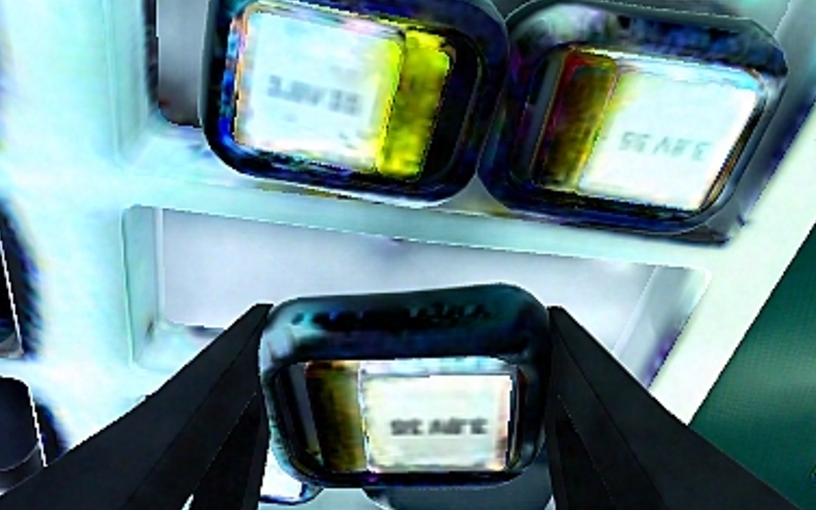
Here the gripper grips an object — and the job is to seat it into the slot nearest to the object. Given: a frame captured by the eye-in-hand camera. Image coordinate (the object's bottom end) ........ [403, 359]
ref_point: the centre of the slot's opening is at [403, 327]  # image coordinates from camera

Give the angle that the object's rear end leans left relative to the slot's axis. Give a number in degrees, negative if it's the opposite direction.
1
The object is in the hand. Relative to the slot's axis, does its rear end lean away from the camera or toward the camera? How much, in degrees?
toward, 1°
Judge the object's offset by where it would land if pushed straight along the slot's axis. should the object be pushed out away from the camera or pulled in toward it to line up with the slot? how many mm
pushed out away from the camera, 10.5 mm
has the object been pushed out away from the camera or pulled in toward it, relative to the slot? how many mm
pulled in toward the camera, 10.5 mm
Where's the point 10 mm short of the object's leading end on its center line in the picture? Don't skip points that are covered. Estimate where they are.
[401, 405]
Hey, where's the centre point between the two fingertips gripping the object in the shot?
[408, 331]
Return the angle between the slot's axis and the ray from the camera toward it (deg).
47°
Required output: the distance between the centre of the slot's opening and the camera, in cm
14.1 cm
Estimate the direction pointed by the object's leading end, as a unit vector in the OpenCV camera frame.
[0.02, -0.52, 0.85]
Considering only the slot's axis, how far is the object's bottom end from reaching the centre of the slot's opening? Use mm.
17.8 mm
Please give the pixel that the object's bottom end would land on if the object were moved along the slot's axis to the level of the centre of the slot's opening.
[404, 290]
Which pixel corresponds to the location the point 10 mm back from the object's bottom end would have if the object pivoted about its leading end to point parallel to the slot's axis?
[402, 406]
